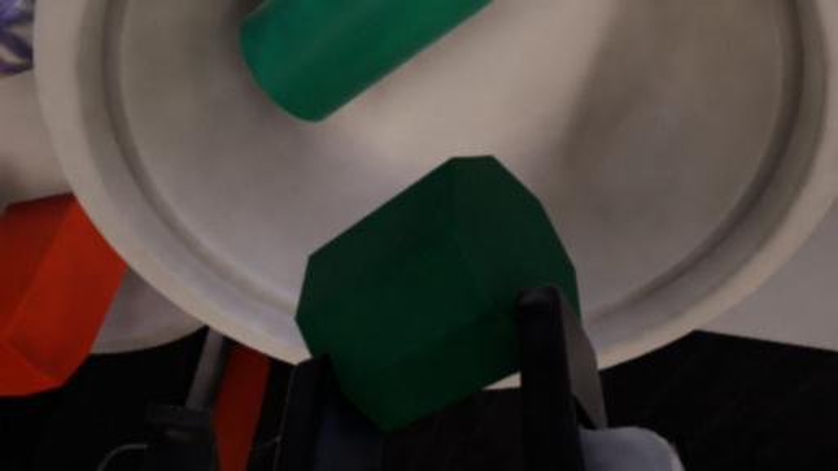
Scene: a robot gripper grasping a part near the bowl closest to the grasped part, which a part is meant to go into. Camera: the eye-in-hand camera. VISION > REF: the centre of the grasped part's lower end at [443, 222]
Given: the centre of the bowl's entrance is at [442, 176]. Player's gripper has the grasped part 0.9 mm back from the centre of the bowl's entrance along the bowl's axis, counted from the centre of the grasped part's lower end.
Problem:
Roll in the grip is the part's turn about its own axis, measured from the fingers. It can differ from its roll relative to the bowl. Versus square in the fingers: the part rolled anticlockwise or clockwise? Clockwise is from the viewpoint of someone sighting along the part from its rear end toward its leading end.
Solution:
Anticlockwise

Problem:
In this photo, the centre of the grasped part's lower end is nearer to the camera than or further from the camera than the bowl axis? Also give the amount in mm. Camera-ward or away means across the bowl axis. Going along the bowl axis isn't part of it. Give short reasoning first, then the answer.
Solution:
Leading end at [443, 222], bowl at [442, 176]
Gap along the axis ≈ 0.9 mm
Pushed straight in, it lands at [443, 219]
Its miss has a component of 43.4 px further from the camera
Scale that way ≈ 3.59 px/mm
Offset = 43.4 / 3.59 = 12.1 mm
Answer: 12.1 mm further
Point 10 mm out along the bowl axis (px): [441, 211]
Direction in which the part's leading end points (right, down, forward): [0.05, -0.71, 0.71]
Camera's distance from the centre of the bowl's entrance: 14.9 cm
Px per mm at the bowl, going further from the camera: 3.8
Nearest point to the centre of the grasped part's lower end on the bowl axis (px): [442, 179]
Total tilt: 1 degree
